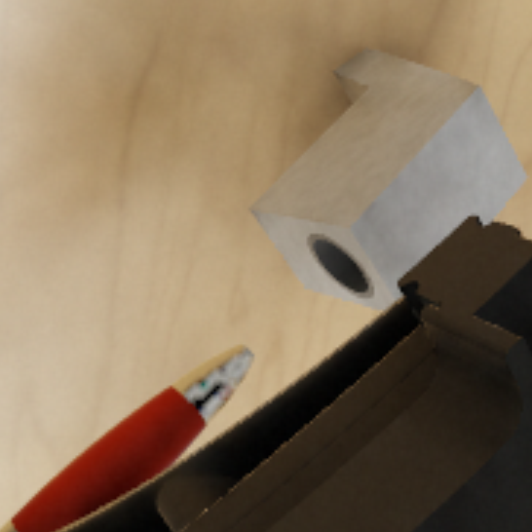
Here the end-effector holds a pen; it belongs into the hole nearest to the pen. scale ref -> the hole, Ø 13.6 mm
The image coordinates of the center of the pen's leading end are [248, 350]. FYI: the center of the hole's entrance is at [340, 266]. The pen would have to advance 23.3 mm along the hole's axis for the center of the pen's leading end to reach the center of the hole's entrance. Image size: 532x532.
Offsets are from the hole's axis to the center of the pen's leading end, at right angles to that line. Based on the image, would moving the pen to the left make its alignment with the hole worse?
Yes

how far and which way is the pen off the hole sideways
1.6 mm left

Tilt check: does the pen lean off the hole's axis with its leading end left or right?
Right

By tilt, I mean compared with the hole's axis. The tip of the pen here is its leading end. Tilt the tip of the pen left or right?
Left

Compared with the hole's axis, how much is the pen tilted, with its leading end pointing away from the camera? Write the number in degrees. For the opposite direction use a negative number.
-1

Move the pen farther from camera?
No
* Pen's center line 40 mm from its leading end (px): [85, 495]
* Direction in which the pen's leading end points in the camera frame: [0.75, -0.65, 0.14]
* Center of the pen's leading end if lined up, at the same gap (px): [258, 353]
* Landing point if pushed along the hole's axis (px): [329, 265]
